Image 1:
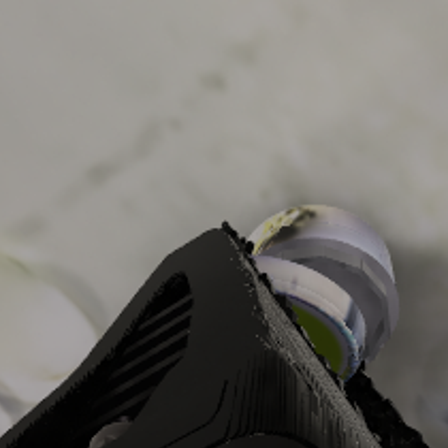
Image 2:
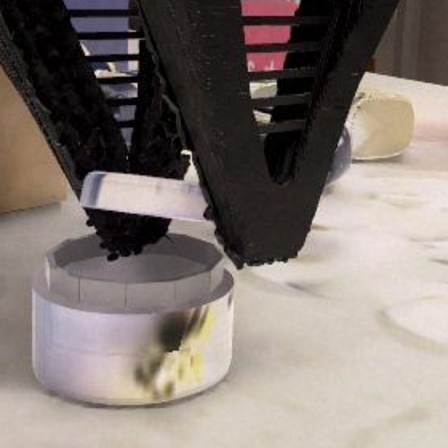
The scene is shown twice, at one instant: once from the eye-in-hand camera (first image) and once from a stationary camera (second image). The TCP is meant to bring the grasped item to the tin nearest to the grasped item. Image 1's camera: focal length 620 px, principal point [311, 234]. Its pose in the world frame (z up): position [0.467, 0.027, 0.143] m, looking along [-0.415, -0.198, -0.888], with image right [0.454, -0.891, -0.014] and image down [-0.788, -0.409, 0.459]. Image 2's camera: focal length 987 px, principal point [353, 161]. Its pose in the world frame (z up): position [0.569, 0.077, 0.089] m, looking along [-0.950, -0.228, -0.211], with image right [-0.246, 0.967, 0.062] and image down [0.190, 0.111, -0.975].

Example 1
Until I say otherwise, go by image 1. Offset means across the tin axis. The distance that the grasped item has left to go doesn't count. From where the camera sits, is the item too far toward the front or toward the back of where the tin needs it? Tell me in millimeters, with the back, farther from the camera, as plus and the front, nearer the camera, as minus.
-5.9 mm
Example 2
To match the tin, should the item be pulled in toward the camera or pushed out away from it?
Pushed out
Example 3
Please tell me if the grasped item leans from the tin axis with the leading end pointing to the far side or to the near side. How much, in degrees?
16° to the near side
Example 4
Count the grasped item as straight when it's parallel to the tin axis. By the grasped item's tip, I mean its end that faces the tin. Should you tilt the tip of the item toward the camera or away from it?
away
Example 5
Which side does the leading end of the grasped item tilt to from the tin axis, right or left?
right
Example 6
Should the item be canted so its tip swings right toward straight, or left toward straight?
Left
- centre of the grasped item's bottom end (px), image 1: [266, 321]
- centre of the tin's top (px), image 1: [314, 322]
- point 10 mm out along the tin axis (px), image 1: [314, 349]
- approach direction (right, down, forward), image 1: [0.01, -0.46, 0.89]
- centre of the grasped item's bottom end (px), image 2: [188, 220]
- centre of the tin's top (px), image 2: [135, 254]
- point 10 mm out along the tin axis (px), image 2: [136, 207]
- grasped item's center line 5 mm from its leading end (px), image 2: [192, 195]
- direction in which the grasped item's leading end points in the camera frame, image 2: [-0.13, 0.99, -0.08]
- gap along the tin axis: 9.1 mm
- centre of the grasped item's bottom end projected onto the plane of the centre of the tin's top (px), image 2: [187, 264]
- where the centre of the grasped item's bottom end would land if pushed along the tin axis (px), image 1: [269, 298]
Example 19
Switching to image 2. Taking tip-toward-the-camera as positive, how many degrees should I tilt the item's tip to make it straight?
-16 degrees
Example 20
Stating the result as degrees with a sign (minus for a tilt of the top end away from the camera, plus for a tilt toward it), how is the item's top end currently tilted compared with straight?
-16°
